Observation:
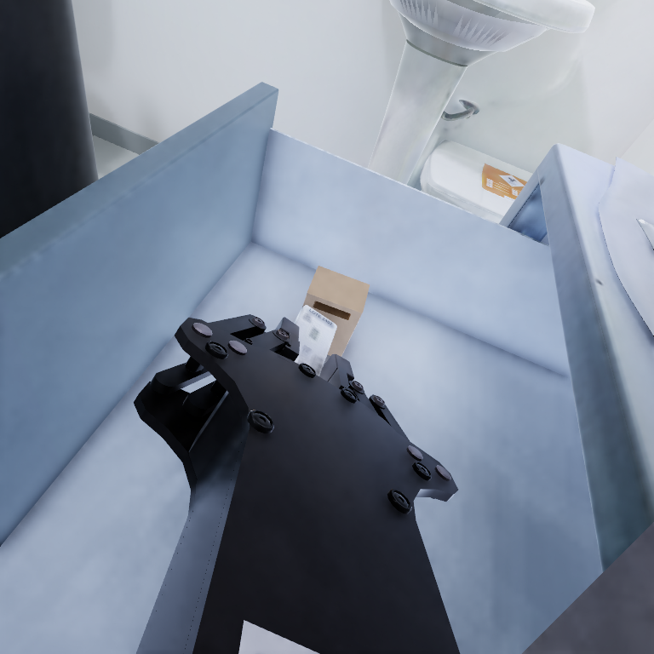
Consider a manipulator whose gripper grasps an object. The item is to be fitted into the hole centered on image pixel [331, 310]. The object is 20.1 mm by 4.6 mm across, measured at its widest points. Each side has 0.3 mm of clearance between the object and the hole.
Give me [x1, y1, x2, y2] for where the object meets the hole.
[230, 250, 380, 400]
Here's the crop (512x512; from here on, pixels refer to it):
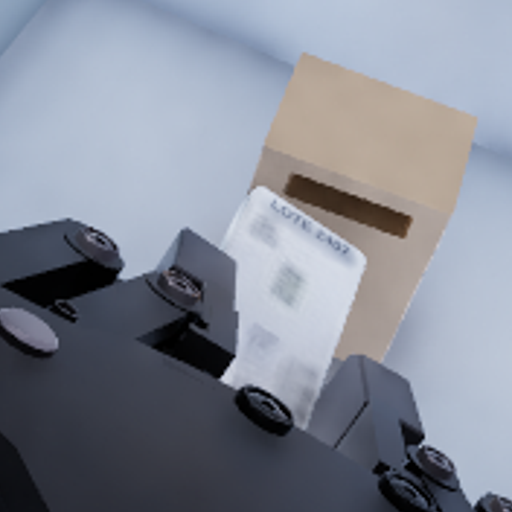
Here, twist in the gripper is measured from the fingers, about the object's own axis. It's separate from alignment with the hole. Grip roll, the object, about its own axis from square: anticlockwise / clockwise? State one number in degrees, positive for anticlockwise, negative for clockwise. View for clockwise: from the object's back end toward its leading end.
2
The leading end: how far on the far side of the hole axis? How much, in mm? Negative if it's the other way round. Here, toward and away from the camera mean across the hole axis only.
-5
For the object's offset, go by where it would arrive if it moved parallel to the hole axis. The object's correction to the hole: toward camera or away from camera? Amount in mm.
Away from camera, 5 mm.
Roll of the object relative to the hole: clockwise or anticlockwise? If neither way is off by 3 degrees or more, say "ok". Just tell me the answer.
Clockwise
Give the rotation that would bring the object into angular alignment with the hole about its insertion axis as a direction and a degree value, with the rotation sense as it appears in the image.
anticlockwise 15 deg
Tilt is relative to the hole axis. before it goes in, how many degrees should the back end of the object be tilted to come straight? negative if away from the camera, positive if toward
-6°
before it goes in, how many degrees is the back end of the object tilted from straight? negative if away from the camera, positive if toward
+6°
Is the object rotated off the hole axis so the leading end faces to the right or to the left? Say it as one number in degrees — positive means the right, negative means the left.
2
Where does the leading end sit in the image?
(306, 228)
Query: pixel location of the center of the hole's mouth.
(348, 205)
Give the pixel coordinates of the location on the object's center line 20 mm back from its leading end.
(270, 312)
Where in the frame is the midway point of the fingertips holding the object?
(261, 349)
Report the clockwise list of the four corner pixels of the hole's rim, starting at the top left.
(290, 171), (414, 217), (404, 239), (282, 194)
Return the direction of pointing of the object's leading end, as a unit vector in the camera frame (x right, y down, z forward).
[0.23, -0.60, 0.77]
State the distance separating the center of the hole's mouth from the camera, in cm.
22.1 cm
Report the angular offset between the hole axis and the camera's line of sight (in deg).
44 degrees
